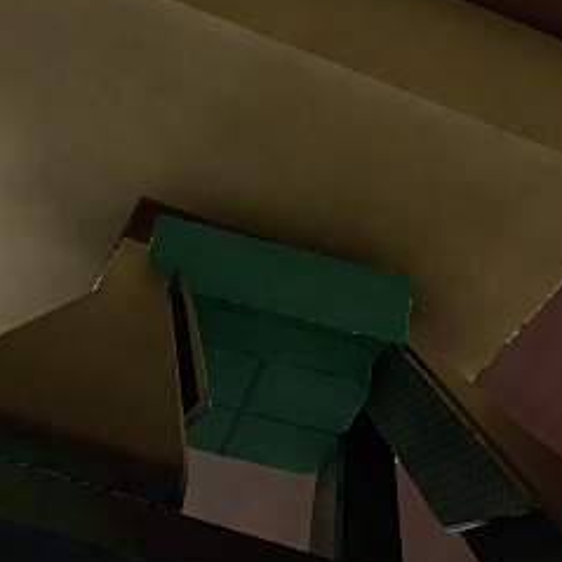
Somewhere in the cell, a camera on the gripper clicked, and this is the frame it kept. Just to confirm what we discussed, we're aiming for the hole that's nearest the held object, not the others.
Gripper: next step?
Swing the held object's back end 5° toward the camera, pivoting on its leading end. Twist it 8° clockwise, as seen from its back end. Shift the held object 3.3 mm left and 6.2 mm away from the camera. Then slide it straight in.

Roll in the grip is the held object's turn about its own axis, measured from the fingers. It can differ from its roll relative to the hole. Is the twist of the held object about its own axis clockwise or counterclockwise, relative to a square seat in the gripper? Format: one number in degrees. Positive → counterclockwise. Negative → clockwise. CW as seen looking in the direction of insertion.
8

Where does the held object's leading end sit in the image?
(259,313)

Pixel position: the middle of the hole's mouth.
(231,325)

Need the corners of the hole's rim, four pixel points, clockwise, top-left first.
(140,195), (418,294), (306,434), (60,353)

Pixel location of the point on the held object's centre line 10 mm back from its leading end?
(246,381)

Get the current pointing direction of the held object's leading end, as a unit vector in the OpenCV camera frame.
[0.13, -0.77, 0.63]

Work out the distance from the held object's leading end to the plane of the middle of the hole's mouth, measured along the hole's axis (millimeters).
2.0 mm

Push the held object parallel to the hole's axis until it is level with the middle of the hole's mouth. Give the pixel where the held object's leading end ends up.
(261,301)
